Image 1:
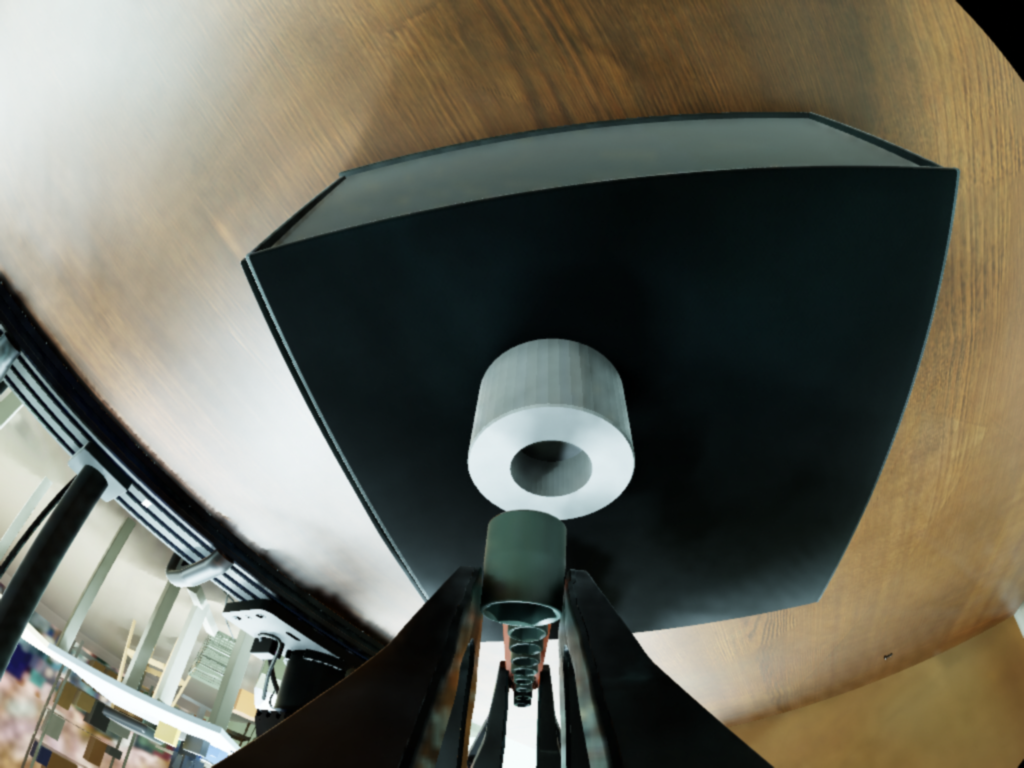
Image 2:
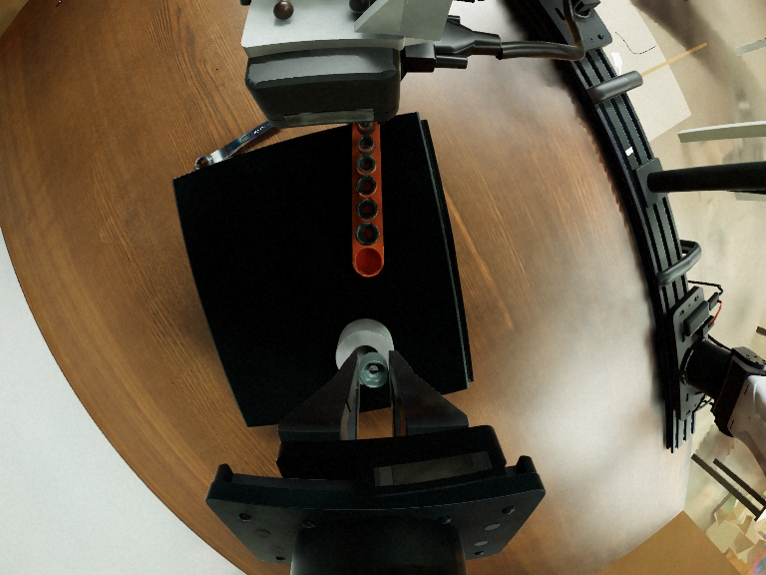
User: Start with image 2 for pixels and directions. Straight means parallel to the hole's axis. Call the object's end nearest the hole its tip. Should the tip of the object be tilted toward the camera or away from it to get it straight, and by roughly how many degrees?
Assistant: Toward the camera, 9°

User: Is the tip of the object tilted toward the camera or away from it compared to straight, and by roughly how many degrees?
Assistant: Away from the camera, 9°

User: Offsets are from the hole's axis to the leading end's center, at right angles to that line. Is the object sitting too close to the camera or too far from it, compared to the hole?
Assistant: Too close

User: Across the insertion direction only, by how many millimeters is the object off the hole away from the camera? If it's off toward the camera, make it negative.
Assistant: -2 mm

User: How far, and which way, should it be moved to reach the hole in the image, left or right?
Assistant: 5 mm left

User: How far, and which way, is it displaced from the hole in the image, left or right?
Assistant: 5 mm right
